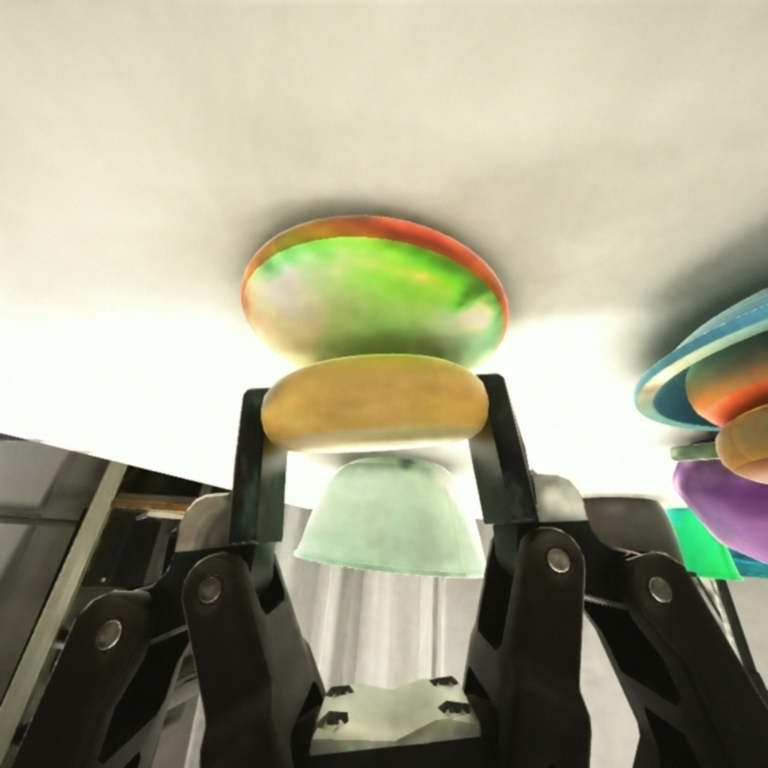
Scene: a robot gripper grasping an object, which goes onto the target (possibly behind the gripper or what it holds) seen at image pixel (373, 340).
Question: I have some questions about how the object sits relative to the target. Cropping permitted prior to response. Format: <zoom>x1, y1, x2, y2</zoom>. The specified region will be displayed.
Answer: <zoom>140, 130, 580, 570</zoom>
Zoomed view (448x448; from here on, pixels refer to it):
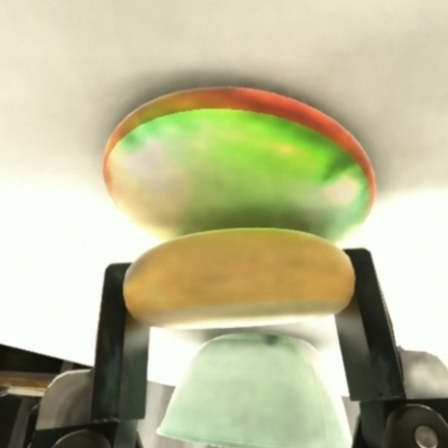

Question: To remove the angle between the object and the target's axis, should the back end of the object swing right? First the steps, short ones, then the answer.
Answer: Leading end at (239, 256)
10 mm back along its center line: (241, 290)
If it were straight, that would be at (236, 288)
The difference has a component of 5.3 px right
At about 3.59 px/mm, that's 5.3 / 3.59 = 1.5 mm
Its back end leans asin(1.5 / 10) = 9° that way, so its leading end points left
=> no

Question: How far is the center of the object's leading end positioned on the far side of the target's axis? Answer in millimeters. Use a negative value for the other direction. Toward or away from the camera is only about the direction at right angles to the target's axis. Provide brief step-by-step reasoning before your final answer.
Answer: Leading end at (239, 256), target at (238, 214)
Gap along the axis ≈ 10.0 mm
Pushed straight on, it lands at (242, 226)
Its miss has a component of 11.7 px away from the camera
Scale that way ≈ 1.83 px/mm
Offset = 11.7 / 1.83 = 6.4 mm
=> +6.4

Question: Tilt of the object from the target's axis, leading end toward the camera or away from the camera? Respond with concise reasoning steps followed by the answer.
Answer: If it were straight, the object would be seen about 64° from end-on
It's seen about 76° from end-on
Its back end leans 76 - 64 = 12° away from the camera, so its leading end points toward the camera
=> toward

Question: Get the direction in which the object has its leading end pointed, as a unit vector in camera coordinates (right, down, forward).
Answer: [-0.07, -0.97, 0.23]
